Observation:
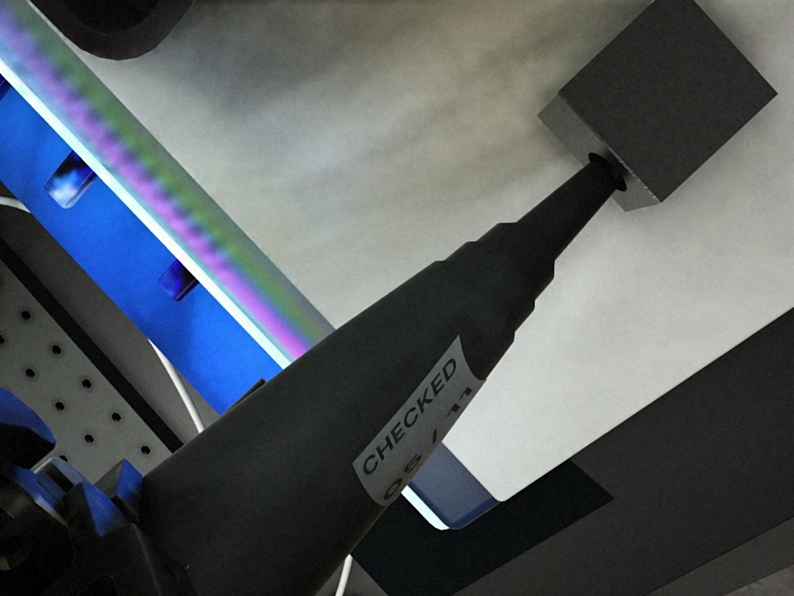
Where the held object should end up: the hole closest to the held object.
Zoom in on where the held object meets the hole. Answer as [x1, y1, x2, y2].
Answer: [500, 120, 670, 290]
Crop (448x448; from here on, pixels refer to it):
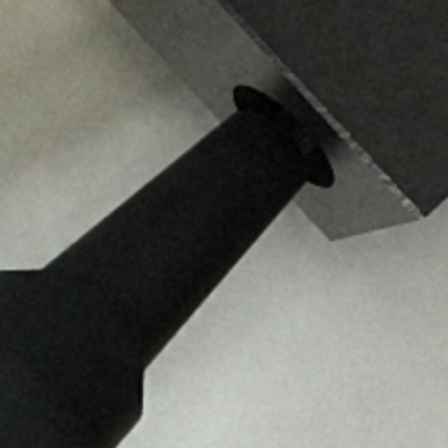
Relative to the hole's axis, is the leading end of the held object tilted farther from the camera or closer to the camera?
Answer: farther
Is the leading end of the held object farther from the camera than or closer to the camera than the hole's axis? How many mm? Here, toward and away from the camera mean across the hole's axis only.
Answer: farther, 2 mm
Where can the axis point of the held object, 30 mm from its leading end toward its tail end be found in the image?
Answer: (60, 350)
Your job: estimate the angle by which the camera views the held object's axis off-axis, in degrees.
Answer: 62°
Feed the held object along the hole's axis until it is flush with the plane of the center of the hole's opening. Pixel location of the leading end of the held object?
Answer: (278, 140)
